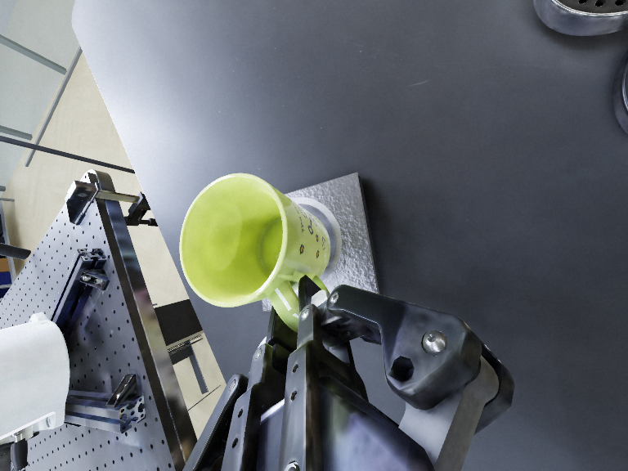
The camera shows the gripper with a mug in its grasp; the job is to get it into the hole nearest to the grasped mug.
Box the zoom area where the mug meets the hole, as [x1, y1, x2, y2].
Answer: [190, 170, 390, 370]
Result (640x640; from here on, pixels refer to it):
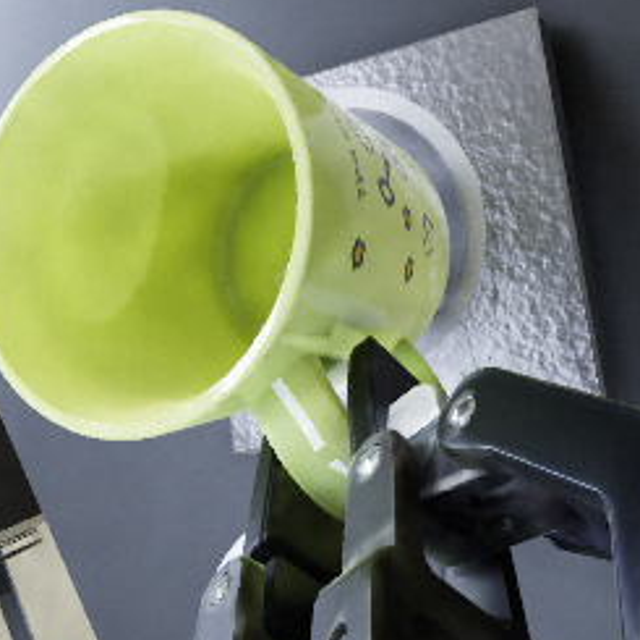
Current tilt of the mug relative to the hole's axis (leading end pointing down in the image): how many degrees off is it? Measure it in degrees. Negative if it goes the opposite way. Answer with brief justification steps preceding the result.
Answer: Leading end at [330, 253]
50 mm back along its center line: [246, 237]
If it were straight, that would be at [239, 259]
The difference has a component of 20.9 px up in the image
At about 3.83 px/mm, that's 20.9 / 3.83 = 5.5 mm
Its rear end leans asin(5.5 / 50) = 6° that way, so its leading end points down in the image
Final answer: 6
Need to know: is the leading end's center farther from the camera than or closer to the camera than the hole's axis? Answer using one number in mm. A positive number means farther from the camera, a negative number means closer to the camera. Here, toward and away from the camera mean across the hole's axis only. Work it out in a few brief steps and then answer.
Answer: Leading end at [330, 253], hole at [345, 231]
Gap along the axis ≈ 7.6 mm
Pushed straight in, it lands at [340, 252]
Its miss has a component of 5.5 px farther from the camera
Scale that way ≈ 2.6 px/mm
Offset = 5.5 / 2.6 = 2.1 mm
Final answer: 2.1
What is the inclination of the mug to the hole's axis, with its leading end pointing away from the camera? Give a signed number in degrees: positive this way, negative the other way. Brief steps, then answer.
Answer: If it were straight, the mug would be seen about 29° from end-on
It's seen about 26° from end-on
Its rear end leans 29 - 26 = 3° closer to the camera, so its leading end points farther from the camera
Final answer: 3
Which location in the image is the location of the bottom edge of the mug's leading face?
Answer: [327, 383]
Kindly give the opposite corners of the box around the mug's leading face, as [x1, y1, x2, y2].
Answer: [224, 130, 451, 382]
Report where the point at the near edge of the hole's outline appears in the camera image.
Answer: [464, 227]
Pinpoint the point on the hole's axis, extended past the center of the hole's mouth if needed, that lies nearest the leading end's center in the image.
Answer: [335, 231]
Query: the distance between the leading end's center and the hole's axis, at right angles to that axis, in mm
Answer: 7.5 mm
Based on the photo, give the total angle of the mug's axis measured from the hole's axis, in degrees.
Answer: 7 degrees
